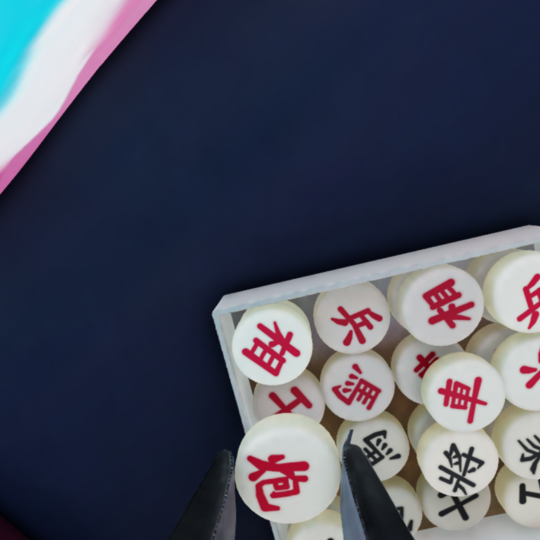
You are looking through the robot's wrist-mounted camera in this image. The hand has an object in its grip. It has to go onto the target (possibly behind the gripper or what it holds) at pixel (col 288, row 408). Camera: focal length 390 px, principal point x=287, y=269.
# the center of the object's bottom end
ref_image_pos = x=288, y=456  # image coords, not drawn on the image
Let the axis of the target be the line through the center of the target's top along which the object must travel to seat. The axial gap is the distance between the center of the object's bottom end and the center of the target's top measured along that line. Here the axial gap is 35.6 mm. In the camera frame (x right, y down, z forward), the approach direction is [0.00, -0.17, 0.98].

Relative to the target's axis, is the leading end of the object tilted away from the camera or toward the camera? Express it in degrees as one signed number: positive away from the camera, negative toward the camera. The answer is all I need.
1

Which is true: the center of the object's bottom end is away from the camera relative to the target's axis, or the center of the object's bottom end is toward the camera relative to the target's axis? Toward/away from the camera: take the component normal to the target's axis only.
toward

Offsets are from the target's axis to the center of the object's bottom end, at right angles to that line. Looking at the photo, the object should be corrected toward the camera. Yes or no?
No

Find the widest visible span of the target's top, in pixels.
72 px

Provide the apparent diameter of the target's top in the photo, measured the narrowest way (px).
66 px

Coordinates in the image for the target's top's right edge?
x=324, y=408

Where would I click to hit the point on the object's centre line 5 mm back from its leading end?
x=287, y=468

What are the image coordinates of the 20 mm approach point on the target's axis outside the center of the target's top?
x=288, y=441

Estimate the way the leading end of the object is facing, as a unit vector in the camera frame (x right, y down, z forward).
[0.01, -0.16, 0.99]

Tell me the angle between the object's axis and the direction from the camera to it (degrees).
35 degrees

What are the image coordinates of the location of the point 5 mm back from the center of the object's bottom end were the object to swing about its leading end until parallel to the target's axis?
x=287, y=468

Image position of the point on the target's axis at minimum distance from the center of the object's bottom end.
x=288, y=476

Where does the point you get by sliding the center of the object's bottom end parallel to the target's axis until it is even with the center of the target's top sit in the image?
x=288, y=391

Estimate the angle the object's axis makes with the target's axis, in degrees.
1 degree
